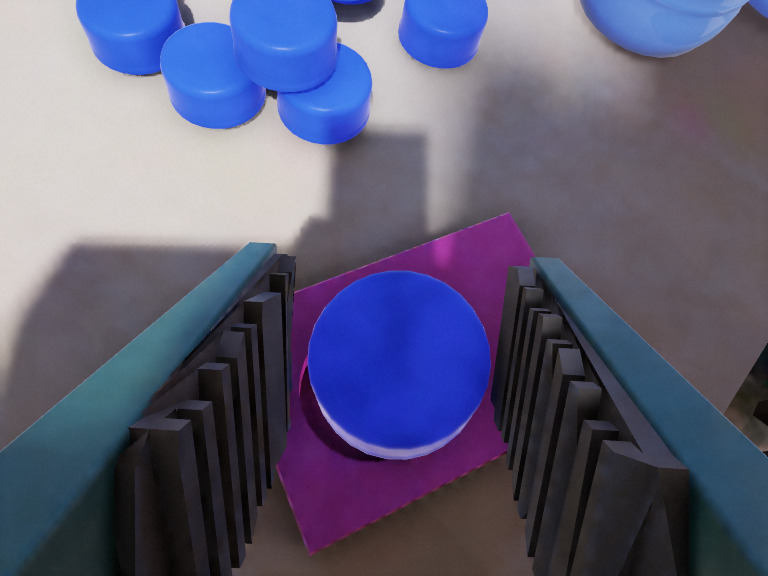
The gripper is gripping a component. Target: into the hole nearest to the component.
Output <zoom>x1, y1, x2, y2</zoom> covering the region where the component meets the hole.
<zoom>150, 216, 510, 576</zoom>
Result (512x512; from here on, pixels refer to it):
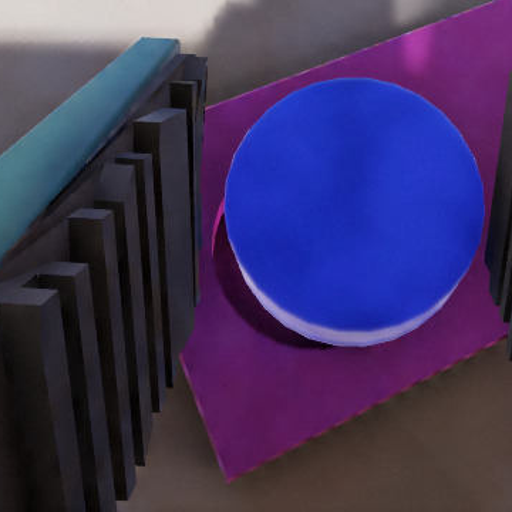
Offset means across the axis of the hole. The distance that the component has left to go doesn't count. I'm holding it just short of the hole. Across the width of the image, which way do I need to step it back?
To the left.
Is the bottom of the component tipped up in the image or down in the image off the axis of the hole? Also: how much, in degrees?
down, 1°
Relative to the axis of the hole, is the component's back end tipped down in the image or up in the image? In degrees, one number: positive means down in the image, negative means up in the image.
-1
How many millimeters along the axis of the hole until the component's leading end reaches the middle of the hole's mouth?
Unclear when looking along the axis: probably 16 to 29 mm. A look from the side would settle it.
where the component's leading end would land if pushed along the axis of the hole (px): (325, 259)
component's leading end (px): (351, 222)
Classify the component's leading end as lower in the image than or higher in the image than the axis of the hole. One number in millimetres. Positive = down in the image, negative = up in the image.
+3
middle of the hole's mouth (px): (315, 241)
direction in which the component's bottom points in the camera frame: [0.00, 0.39, 0.92]
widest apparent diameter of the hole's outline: 206 px
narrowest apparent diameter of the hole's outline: 201 px
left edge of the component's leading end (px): (233, 222)
